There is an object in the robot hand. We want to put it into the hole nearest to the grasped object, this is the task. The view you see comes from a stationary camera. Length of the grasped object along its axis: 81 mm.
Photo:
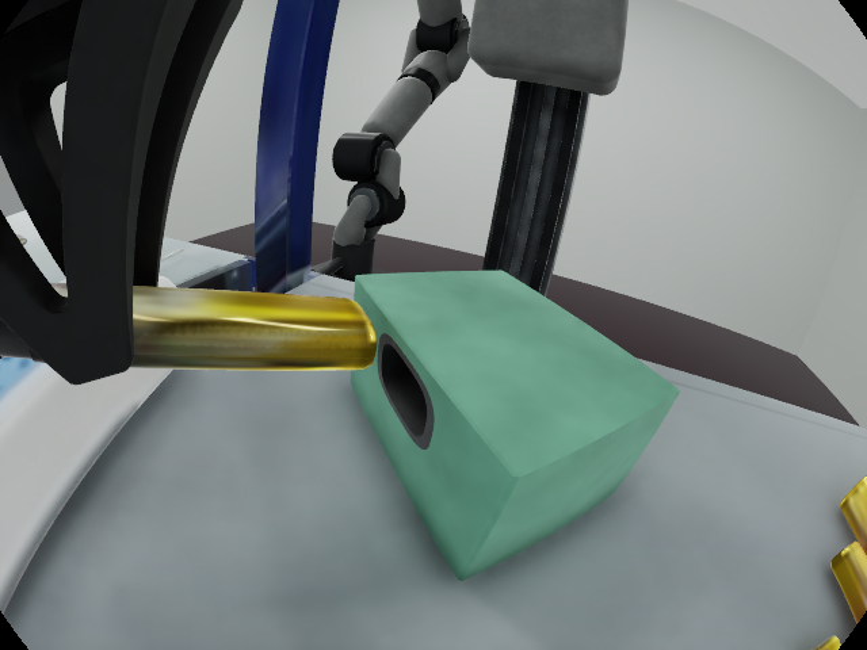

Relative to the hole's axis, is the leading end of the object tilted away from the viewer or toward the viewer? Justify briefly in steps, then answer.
If it were straight, the object would be seen about 73° from end-on
It's seen about 68° from end-on
Its rear end leans 73 - 68 = 5° toward the viewer, so its leading end points away from the viewer
=> away
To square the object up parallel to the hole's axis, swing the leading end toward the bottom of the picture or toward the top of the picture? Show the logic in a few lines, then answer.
Leading end at (363, 331)
30 mm back along its center line: (225, 327)
If it were straight, that would be at (226, 346)
The difference has a component of 18.0 px toward the top of the picture
At about 4.98 px/mm, that's 18.0 / 4.98 = 3.6 mm
Its rear end leans asin(3.6 / 30) = 7° that way, so its leading end points toward the bottom of the picture
=> up
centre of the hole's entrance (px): (401, 388)
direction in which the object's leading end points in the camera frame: [0.84, 0.04, 0.54]
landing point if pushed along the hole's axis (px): (391, 328)
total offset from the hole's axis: 13.8 mm
